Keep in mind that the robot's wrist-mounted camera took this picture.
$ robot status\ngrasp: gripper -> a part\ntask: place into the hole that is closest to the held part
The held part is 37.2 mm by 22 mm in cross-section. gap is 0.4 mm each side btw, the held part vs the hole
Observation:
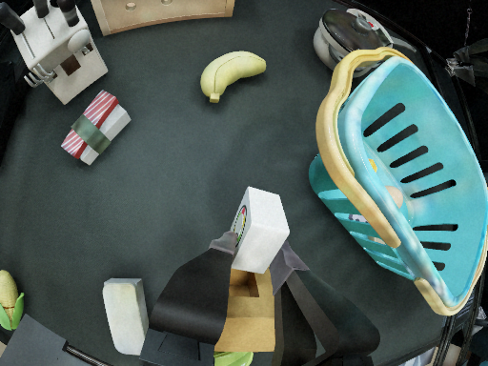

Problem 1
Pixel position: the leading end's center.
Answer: x=245, y=250

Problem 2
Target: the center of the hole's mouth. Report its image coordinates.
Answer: x=242, y=280

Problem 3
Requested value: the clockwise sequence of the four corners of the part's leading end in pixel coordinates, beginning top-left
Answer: x=230, y=228, x=258, y=234, x=262, y=275, x=229, y=269

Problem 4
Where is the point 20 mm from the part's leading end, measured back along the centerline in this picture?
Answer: x=256, y=228

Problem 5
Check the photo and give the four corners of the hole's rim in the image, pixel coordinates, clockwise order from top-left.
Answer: x=226, y=264, x=252, y=266, x=260, y=297, x=229, y=295

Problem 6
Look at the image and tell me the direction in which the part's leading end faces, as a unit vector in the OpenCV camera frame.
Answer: [-0.33, 0.83, 0.46]

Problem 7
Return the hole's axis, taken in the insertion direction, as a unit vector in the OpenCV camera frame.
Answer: [-0.18, 0.95, 0.26]

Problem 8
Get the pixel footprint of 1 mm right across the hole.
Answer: 1.3

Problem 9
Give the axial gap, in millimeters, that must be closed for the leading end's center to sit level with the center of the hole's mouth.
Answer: 36 mm

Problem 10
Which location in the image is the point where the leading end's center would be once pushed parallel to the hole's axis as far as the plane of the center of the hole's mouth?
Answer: x=236, y=289

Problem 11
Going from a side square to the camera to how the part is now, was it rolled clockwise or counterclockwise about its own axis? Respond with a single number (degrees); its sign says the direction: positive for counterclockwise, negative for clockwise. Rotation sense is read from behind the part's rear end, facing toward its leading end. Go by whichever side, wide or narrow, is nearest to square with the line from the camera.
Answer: +21

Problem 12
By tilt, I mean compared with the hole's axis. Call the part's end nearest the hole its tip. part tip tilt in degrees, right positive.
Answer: -11

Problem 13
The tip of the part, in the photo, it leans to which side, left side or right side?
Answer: left

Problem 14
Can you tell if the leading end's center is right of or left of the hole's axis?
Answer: Left

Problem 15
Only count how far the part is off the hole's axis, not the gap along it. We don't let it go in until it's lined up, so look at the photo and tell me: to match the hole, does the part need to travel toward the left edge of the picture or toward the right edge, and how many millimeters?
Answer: Toward the right edge, 3 mm

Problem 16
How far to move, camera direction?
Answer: 12 mm away from the camera.

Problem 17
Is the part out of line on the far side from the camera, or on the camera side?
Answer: On the camera side, 12 mm.

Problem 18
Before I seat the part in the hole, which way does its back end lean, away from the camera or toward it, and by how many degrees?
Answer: Toward the camera, by 12 degrees.

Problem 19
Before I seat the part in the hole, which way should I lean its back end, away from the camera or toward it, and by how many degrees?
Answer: Away from the camera, by 12 degrees.

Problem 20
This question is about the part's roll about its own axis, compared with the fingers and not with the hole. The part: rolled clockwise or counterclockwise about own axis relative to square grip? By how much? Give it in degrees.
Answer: 5° counterclockwise
